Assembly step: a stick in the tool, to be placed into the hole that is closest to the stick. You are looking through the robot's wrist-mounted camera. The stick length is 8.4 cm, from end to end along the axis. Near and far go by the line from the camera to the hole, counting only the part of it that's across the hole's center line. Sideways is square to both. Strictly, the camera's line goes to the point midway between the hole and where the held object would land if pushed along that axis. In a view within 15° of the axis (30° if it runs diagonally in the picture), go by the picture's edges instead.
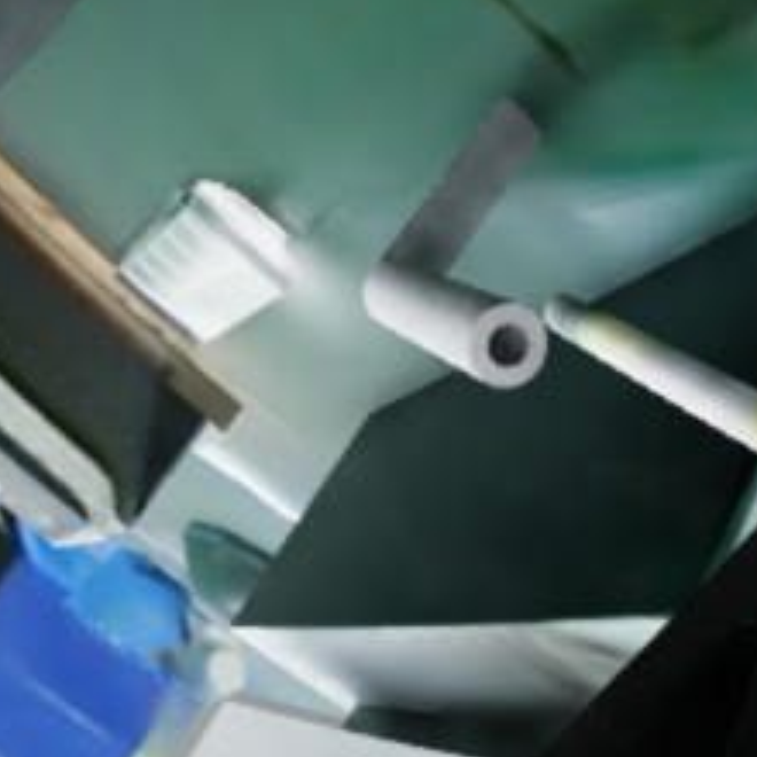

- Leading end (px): (561, 312)
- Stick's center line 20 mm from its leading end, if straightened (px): (638, 339)
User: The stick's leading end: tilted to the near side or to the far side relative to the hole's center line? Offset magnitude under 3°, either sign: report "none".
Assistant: none
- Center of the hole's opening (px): (508, 345)
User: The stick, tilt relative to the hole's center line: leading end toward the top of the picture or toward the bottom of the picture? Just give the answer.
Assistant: Up
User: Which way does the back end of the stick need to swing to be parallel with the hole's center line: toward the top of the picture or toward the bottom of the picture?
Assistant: Up
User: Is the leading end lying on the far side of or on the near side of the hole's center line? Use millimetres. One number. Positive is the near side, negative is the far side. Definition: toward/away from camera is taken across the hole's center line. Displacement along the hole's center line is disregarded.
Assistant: -3.4
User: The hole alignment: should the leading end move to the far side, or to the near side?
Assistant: Near side
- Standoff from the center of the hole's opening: 3.4 mm
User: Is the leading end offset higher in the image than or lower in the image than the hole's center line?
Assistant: Higher
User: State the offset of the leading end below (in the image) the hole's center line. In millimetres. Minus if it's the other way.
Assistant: -6.4
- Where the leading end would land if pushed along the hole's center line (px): (549, 308)
